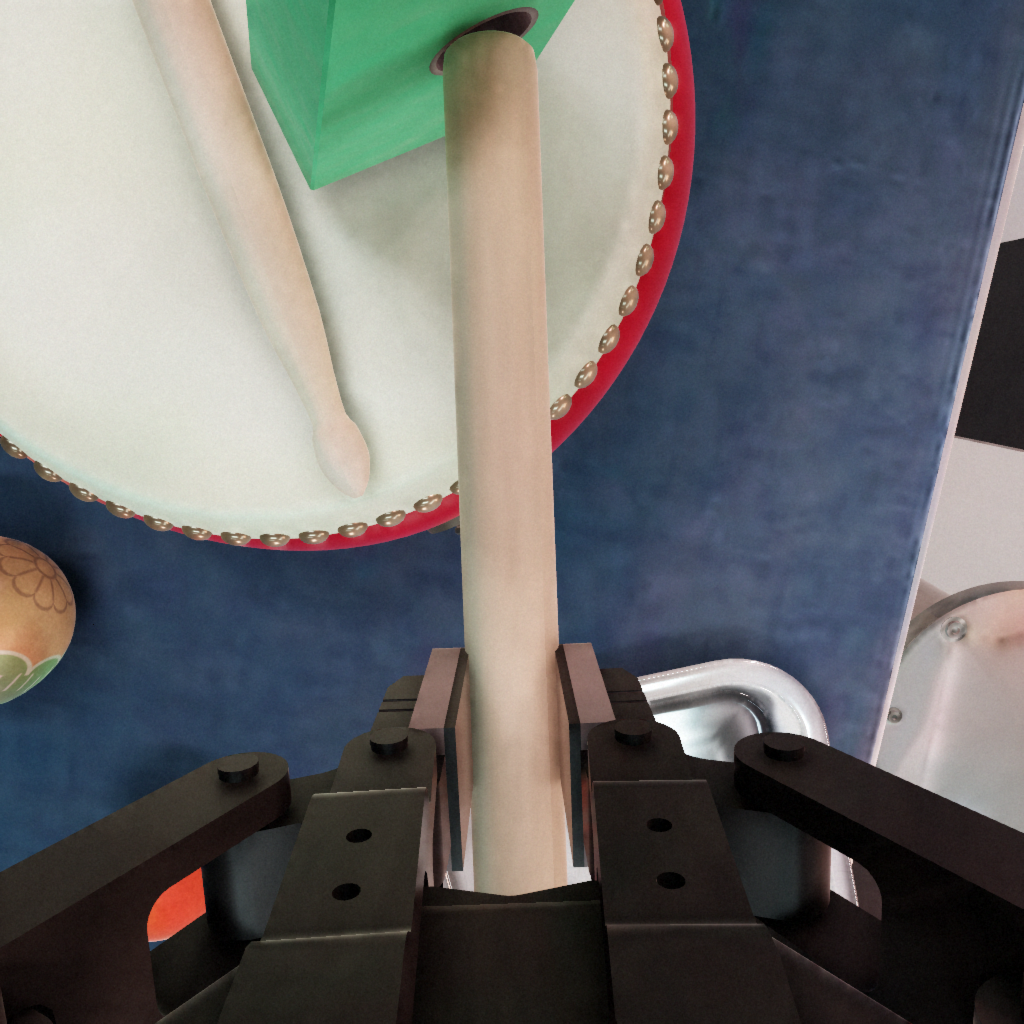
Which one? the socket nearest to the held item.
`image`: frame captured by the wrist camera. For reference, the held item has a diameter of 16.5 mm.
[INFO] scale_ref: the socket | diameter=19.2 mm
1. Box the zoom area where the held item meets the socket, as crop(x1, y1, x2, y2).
crop(310, 0, 730, 420)
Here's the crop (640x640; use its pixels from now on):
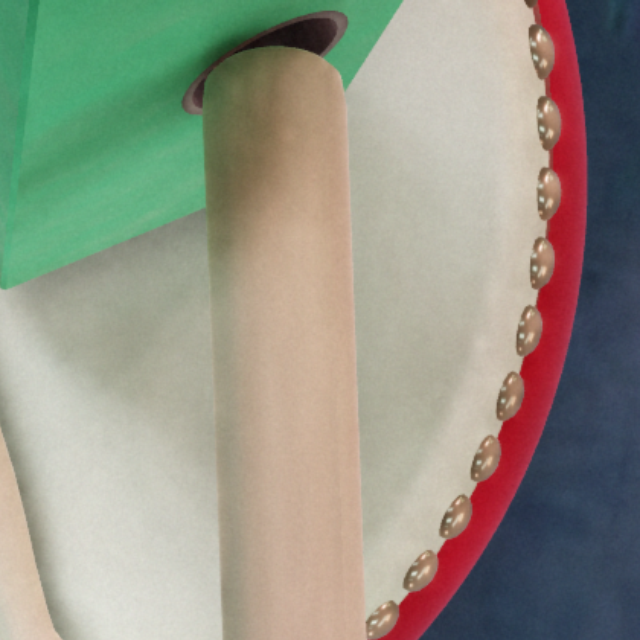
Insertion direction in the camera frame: [-0.42, -0.89, -0.17]
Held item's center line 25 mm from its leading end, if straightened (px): (363, 277)
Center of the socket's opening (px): (264, 65)
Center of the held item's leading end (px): (272, 69)
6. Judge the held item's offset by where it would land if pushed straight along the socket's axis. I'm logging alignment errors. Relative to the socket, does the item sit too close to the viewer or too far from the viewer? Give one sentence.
It sits too close to the viewer.
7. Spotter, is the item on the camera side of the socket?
Yes
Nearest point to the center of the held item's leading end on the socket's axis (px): (275, 89)
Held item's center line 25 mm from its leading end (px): (281, 288)
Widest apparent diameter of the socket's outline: 164 px
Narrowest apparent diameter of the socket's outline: 50 px
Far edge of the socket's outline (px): (274, 86)
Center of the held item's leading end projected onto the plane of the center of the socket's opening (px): (261, 44)
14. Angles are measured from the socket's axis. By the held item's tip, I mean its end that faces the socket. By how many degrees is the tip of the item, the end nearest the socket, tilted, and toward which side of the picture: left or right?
21° to the right
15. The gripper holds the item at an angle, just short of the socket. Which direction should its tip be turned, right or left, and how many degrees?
Left, 21 degrees
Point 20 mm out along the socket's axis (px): (334, 225)
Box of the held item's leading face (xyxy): [208, 34, 337, 101]
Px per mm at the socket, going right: 8.5
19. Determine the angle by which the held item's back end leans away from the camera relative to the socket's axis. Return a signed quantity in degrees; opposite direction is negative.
-13
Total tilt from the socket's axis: 25 deg
